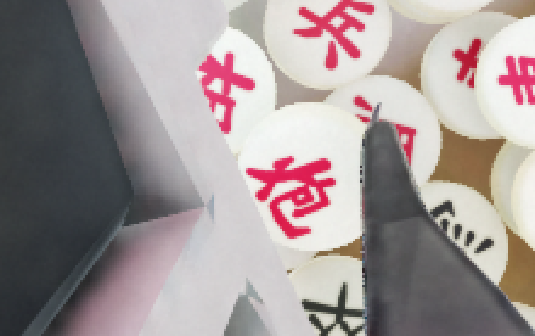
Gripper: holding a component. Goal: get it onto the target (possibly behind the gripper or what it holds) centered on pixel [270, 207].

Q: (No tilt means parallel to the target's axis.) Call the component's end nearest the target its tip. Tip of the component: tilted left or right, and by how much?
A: Right by 9°
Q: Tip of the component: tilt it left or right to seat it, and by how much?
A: Left by 9°
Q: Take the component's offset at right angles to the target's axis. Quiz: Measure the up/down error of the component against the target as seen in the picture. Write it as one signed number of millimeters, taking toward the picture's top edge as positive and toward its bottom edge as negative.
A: +8.3 mm
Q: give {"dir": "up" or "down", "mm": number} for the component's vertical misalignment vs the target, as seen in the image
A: {"dir": "up", "mm": 8.3}
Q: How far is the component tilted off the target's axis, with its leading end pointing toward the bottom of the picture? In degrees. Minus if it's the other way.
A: -25
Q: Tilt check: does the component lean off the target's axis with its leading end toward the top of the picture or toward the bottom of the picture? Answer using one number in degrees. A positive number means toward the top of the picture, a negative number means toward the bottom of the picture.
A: 25
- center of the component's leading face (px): (313, 166)
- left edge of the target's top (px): (206, 207)
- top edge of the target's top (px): (270, 143)
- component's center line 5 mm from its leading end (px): (310, 178)
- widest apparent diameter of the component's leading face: 144 px
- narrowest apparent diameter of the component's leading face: 129 px
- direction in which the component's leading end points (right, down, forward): [0.17, -0.35, 0.92]
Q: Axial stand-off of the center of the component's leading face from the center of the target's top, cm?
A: Unclear when looking along the axis: about 0.30 to 2.30 cm. A look from the side would settle it.
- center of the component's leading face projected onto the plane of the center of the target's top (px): (306, 166)
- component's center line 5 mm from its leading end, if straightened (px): (315, 166)
